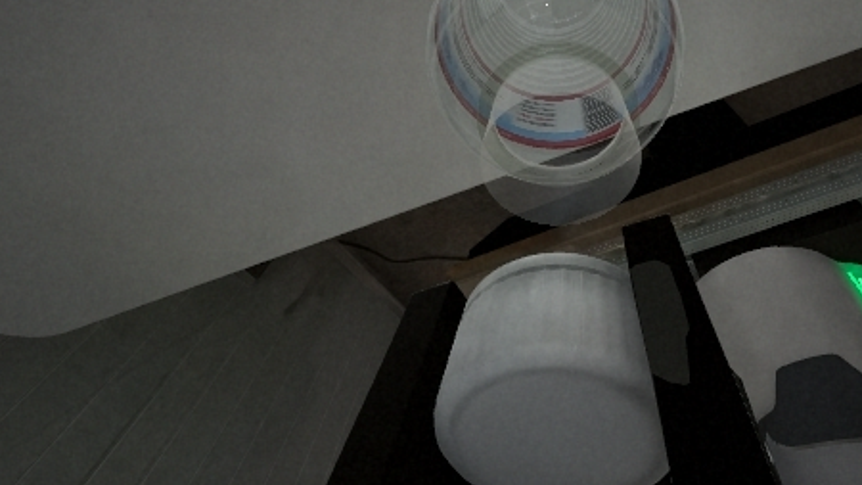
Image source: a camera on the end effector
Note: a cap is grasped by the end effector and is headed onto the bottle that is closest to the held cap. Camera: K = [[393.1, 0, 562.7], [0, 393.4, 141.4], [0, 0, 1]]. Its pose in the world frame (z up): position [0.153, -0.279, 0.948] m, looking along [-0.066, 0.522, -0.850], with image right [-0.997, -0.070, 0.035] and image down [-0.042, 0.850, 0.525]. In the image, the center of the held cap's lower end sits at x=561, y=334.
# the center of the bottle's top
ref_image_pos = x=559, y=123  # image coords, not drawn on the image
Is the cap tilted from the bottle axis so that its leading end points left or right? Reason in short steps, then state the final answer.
Leading end at x=561, y=334
10 mm back along its center line: x=560, y=404
If it were straight, that would be at x=564, y=412
The difference has a component of 4.2 px left
At about 8.4 px/mm, that's 4.2 / 8.4 = 0.5 mm
Its back end leans asin(0.5 / 10) = 3° that way, so its leading end points right
Answer: Right
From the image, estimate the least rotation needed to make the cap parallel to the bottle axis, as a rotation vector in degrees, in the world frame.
[-9, -4, 0]
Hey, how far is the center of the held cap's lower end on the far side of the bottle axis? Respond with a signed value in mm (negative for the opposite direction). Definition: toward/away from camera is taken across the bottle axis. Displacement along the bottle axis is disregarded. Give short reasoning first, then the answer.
Leading end at x=561, y=334, bottle at x=559, y=123
Gap along the axis ≈ 29.3 mm
Pushed straight on, it lands at x=557, y=199
Its miss has a component of 75.9 px away from the camera
Scale that way ≈ 4.26 px/mm
Offset = 75.9 / 4.26 = 17.8 mm
Answer: 17.8
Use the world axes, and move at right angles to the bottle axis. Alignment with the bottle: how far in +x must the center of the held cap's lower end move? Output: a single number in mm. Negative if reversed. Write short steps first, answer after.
Move right ≈ 1.0 mm, along [-1.00, -0.10, 0.00]
Move away from the camera ≈ -17.8 mm, along [-0.10, 1.00, 0.00]
x: 1.0 × -1.0 + -17.8 × -0.1 = 0.8 mm
Answer: 0.8
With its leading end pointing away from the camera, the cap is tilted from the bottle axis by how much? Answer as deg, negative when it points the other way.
10
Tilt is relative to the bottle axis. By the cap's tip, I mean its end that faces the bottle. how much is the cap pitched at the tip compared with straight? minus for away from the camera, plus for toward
-10°
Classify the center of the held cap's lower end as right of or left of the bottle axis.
Left
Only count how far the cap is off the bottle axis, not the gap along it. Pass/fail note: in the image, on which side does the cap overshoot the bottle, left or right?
Left
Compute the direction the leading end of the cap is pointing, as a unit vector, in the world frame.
[-0.07, 0.16, -0.98]
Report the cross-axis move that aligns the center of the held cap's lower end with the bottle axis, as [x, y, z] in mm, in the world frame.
[0.8, -17.8, 0.0]
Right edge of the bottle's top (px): x=641, y=119
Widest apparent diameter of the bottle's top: 165 px
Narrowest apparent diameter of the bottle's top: 144 px
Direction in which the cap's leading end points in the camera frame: [0.02, -0.38, 0.93]
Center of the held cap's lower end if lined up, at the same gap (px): x=565, y=243
